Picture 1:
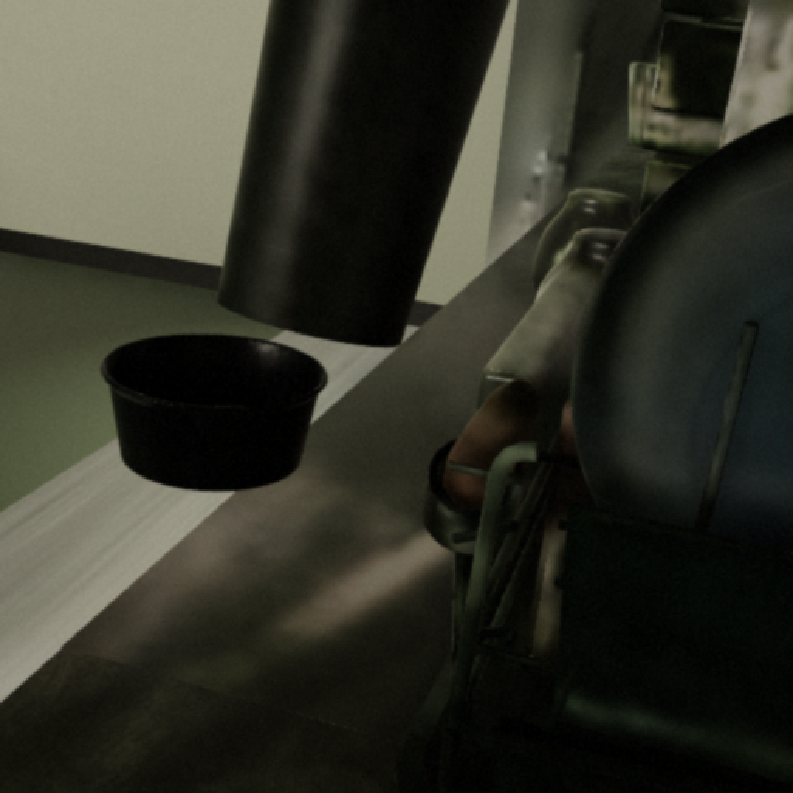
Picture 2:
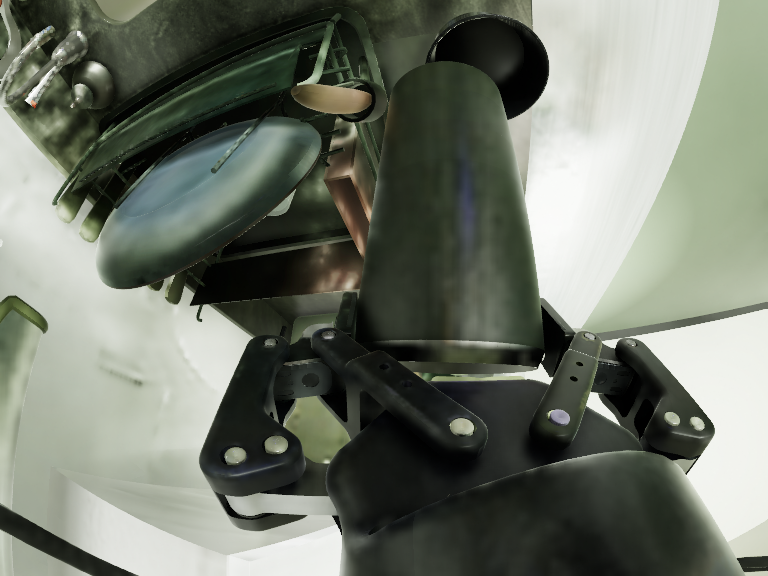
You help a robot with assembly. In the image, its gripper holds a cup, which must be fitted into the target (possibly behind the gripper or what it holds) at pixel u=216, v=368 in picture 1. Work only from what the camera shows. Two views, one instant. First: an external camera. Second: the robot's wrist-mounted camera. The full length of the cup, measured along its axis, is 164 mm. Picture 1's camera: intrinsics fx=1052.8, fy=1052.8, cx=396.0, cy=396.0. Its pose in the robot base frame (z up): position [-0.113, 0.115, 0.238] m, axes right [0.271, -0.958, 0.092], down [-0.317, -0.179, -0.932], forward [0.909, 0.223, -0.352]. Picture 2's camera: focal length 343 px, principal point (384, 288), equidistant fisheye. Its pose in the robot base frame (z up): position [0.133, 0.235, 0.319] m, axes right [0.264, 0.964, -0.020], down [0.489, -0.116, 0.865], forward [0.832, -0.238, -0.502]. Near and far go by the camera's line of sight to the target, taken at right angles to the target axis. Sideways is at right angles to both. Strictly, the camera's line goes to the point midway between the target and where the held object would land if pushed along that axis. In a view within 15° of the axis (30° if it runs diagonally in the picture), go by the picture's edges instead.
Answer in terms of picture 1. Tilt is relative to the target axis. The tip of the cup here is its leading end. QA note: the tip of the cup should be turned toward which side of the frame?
Right
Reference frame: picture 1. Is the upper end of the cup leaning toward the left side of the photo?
No
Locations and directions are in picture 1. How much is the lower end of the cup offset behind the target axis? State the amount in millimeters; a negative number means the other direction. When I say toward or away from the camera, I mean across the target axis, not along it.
-5
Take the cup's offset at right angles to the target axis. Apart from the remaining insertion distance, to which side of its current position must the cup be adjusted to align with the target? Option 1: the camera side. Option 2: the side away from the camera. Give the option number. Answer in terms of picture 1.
2
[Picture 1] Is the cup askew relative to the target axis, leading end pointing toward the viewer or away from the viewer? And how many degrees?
9° toward
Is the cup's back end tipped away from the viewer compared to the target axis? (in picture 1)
Yes
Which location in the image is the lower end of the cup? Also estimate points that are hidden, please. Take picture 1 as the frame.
(309, 322)
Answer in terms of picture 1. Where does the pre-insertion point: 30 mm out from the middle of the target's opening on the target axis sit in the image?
(219, 292)
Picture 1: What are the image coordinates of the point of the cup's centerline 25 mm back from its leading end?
(324, 257)
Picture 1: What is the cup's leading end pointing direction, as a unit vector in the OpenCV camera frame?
[-0.24, 0.95, 0.18]
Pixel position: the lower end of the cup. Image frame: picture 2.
(445, 104)
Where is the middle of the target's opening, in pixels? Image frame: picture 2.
(489, 73)
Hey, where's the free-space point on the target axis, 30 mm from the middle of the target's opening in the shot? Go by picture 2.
(499, 93)
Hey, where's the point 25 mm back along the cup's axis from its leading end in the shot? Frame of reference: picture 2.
(447, 132)
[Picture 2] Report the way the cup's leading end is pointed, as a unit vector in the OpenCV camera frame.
[0.06, -0.95, 0.30]
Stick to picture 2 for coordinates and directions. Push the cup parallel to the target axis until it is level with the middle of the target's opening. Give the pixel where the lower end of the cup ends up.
(442, 89)
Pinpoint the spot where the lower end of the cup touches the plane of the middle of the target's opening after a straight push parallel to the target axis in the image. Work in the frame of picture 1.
(306, 377)
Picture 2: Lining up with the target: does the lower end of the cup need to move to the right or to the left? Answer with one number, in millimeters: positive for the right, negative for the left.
35
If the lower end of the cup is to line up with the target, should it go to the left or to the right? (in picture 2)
Right
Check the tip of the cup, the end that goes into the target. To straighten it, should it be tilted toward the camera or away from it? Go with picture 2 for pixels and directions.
Away from it
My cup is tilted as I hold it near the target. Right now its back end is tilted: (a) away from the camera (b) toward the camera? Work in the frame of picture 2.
a
